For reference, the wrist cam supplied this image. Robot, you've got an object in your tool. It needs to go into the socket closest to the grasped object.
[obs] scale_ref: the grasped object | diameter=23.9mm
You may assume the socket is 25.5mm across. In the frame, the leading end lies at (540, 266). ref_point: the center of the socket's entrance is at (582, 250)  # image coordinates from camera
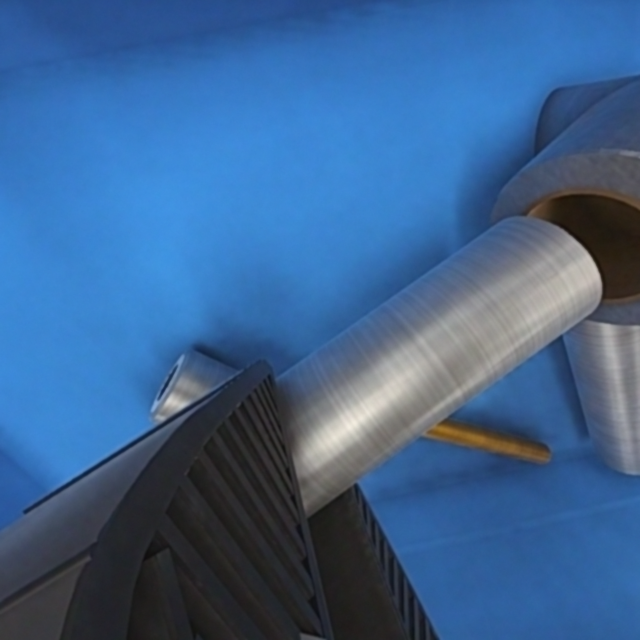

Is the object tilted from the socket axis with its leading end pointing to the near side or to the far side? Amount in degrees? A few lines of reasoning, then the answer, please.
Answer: If it were straight, the object would be seen about 49° from end-on
It's seen about 55° from end-on
Its back end leans 55 - 49 = 6° to the far side, so its leading end points to the near side
Answer: Near side, 6°

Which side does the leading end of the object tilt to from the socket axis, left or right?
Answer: Right

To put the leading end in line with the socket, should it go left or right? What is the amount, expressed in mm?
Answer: Right, 3.5 mm

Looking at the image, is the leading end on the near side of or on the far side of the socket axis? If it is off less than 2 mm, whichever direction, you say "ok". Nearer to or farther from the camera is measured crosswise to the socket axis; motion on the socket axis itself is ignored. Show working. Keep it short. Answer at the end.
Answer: Leading end at (540, 266), socket at (582, 250)
Gap along the axis ≈ 9.2 mm
Pushed straight in, it lands at (568, 239)
Its miss has a component of 3.1 px to the near side
Scale that way ≈ 4.25 px/mm
Offset = 3.1 / 4.25 = 0.7 mm
Answer: ok

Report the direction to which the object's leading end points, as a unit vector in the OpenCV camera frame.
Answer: [0.82, -0.57, 0.04]

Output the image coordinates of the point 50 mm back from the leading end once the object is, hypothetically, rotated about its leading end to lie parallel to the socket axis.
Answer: (361, 447)
